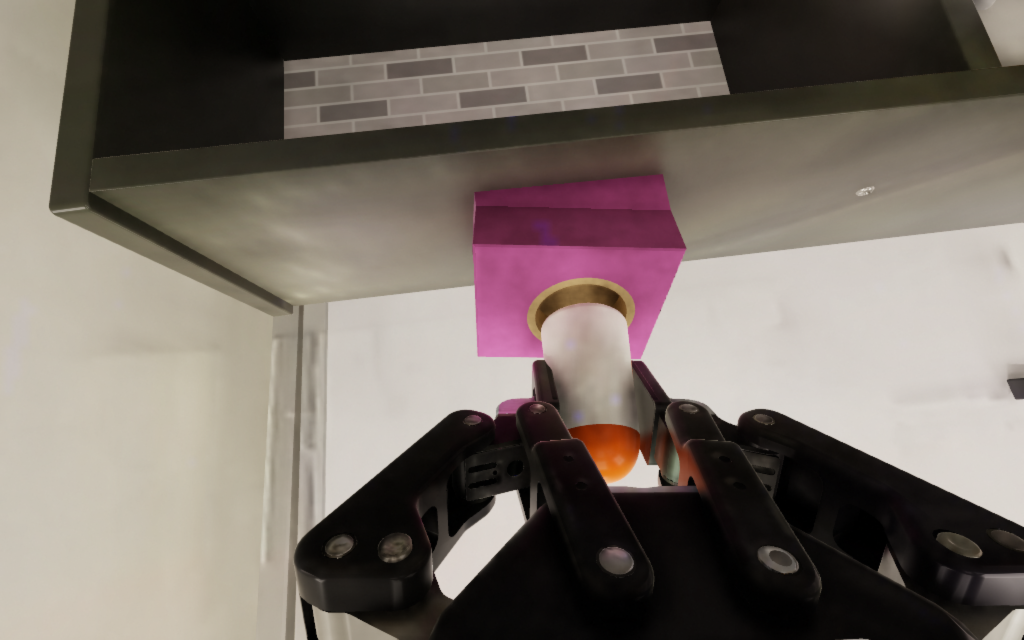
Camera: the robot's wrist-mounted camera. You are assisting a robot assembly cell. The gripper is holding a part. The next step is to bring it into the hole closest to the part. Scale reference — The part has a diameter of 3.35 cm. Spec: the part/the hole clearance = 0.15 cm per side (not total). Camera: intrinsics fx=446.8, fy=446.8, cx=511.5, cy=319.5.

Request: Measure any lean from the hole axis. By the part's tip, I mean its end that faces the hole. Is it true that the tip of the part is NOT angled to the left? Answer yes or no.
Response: yes
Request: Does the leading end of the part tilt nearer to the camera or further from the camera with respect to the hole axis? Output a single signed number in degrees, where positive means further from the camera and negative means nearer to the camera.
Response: -8
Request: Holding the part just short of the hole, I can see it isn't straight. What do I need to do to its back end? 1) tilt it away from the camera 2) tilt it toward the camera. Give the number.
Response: 2
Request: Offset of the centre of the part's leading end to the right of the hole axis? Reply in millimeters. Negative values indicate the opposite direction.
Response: 0.5
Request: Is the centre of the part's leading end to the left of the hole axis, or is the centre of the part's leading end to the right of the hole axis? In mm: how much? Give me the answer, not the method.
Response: 0.5 mm right
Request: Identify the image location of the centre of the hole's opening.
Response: (580, 316)
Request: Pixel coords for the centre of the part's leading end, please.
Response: (582, 324)
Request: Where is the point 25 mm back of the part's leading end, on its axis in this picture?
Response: (589, 381)
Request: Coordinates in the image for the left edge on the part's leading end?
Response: (542, 329)
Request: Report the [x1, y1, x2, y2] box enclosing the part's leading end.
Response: [542, 300, 624, 345]
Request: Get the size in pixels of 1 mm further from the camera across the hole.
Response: 1.6
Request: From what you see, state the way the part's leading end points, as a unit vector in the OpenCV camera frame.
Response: [-0.01, -0.83, 0.55]
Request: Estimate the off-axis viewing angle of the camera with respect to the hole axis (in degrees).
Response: 49
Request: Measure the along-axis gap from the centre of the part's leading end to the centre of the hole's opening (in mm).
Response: 3.8
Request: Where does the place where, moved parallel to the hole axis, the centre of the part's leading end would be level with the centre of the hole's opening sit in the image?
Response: (581, 317)
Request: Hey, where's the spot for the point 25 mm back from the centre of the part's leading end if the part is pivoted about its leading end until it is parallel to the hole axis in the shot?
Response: (590, 376)
